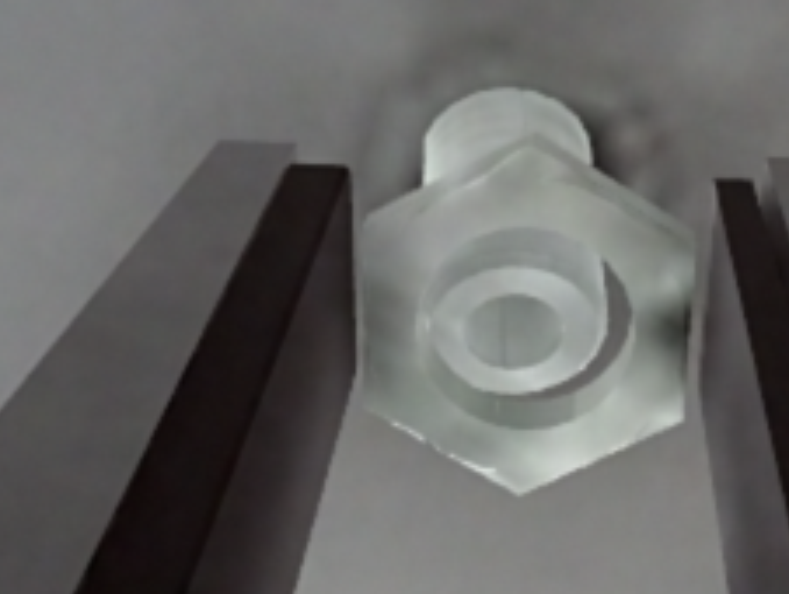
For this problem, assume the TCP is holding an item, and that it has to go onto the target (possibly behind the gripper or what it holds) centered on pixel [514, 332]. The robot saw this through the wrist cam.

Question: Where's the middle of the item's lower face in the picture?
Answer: (527, 305)

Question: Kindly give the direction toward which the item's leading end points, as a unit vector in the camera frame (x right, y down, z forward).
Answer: [0.02, -0.35, 0.93]

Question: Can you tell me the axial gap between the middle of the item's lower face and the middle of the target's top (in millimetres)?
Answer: 3.1 mm

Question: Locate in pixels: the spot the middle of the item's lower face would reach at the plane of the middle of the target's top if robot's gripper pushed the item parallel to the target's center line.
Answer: (526, 269)

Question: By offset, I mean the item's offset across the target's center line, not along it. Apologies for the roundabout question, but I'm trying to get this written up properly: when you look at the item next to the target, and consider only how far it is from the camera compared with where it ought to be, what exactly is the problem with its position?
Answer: It's too close to the camera

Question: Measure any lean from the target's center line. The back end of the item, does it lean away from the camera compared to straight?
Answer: No

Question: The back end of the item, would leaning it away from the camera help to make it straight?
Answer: Yes

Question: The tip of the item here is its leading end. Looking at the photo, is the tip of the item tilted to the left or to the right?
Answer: To the right.

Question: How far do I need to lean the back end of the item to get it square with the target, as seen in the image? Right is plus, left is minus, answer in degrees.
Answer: 4°
